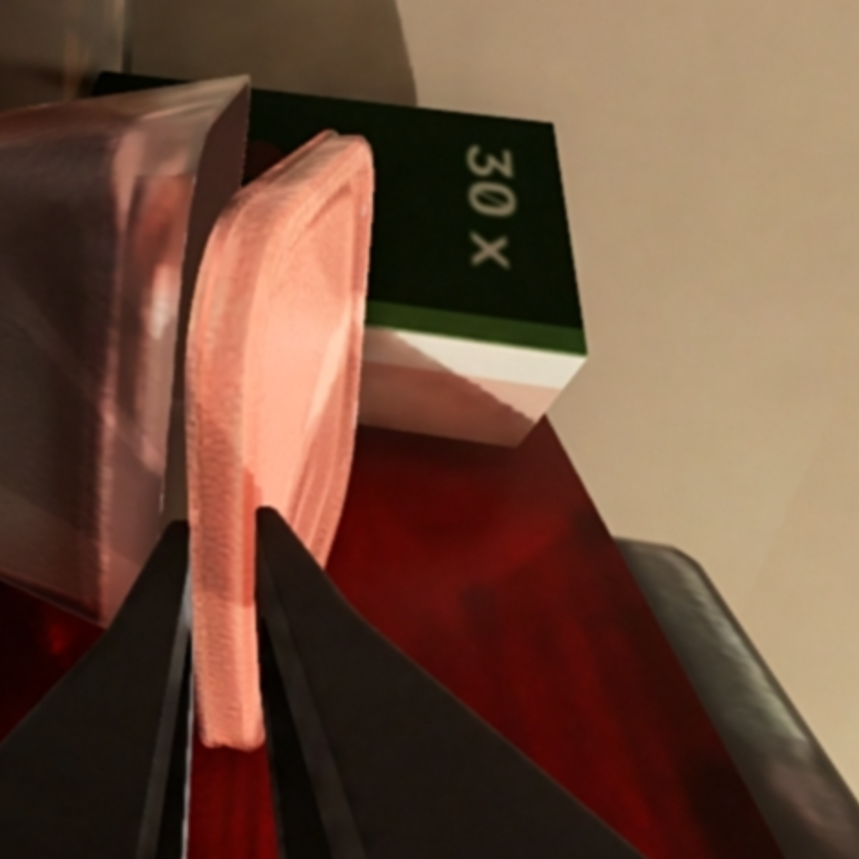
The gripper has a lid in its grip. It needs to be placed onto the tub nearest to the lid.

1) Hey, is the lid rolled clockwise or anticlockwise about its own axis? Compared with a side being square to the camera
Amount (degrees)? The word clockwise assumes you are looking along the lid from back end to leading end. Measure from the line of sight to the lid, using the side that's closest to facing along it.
29 degrees anticlockwise

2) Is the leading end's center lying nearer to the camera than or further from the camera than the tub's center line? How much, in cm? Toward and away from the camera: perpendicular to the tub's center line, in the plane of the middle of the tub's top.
Hard to tell from this view: probably between 0.1 cm further and 1.9 cm further. I'd look again from closer, or from another side.

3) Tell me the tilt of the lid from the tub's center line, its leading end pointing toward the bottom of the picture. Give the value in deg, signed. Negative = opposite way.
1

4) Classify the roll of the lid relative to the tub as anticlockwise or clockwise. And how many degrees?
0 degrees

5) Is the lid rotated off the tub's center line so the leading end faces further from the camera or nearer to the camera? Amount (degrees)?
14 degrees further

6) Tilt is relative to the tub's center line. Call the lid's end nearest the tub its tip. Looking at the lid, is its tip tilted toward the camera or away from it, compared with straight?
away
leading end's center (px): [281, 409]
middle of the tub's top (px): [207, 336]
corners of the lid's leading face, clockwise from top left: [178, 233], [343, 117], [322, 479], [199, 802]
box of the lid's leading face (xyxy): [178, 117, 343, 802]
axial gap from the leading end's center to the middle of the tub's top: 1.8 cm
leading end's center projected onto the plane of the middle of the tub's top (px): [200, 397]
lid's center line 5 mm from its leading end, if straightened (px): [305, 413]
